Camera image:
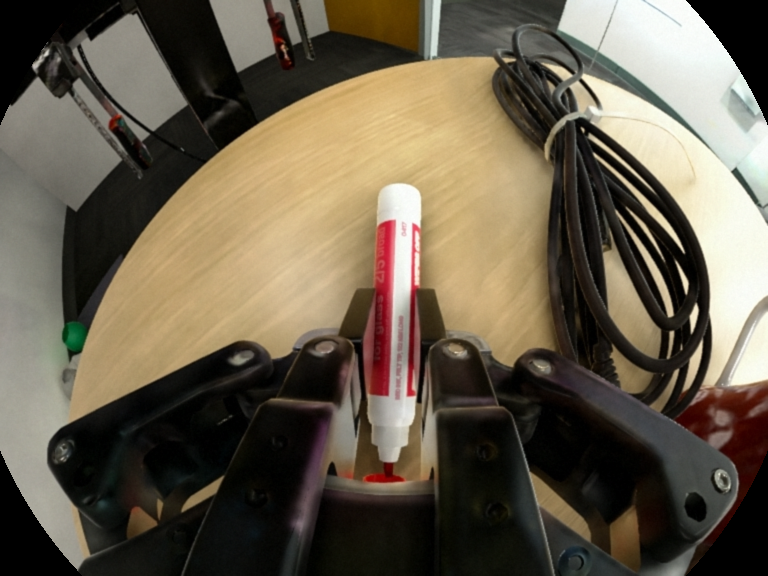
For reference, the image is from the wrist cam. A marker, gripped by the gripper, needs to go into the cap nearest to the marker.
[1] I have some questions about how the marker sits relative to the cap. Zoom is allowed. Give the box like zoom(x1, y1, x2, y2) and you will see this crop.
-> zoom(320, 400, 440, 520)
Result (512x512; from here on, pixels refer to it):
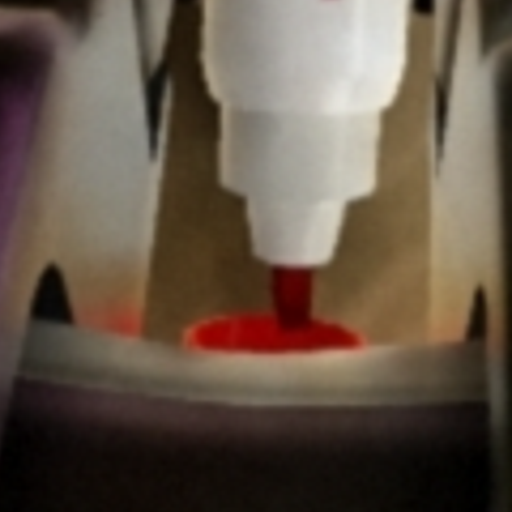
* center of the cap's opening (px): x=275, y=341
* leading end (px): x=291, y=326
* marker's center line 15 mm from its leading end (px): x=300, y=163
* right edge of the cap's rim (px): x=358, y=343
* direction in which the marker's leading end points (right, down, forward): [-0.05, 0.96, -0.29]
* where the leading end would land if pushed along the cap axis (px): x=290, y=340
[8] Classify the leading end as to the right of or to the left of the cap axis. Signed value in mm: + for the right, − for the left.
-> 1
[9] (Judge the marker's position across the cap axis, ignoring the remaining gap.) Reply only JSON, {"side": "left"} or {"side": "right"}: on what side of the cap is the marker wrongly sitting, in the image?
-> {"side": "right"}
